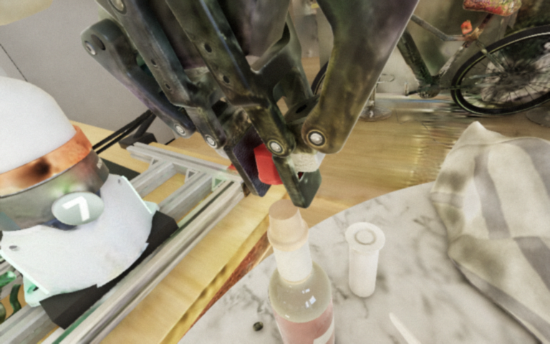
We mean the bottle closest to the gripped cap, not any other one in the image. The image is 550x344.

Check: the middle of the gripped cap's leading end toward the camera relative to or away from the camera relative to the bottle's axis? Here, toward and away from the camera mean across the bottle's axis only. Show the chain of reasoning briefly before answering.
Lower end at [281, 173], bottle at [283, 208]
Gap along the axis ≈ 26.3 mm
Pushed straight on, it lands at [287, 209]
Its miss has a component of 1.6 px toward the camera
Scale that way ≈ 1.18 px/mm
Offset = 1.6 / 1.18 = 1.4 mm
Answer: toward

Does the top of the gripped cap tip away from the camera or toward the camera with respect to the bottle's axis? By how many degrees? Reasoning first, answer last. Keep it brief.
Lower end at [281, 173]
10 mm back along its center line: [278, 156]
If it were straight, that would be at [277, 157]
The difference has a component of 1.7 px away from the camera
At about 1.03 px/mm, that's 1.7 / 1.03 = 1.7 mm
Its top leans asin(1.7 / 10) = 10° that way, so its lower end points toward the camera
Answer: 10° away

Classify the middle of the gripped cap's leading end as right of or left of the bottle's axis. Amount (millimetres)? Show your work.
Lower end at [281, 173], bottle at [283, 208]
Gap along the axis ≈ 26.3 mm
Pushed straight on, it lands at [287, 209]
Its miss has a component of 4.4 px right
Scale that way ≈ 1.7 px/mm
Offset = 4.4 / 1.7 = 2.6 mm
Answer: 2.6 mm right
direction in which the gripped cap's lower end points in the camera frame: [0.15, 0.89, 0.43]
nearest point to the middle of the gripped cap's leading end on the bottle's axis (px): [275, 173]
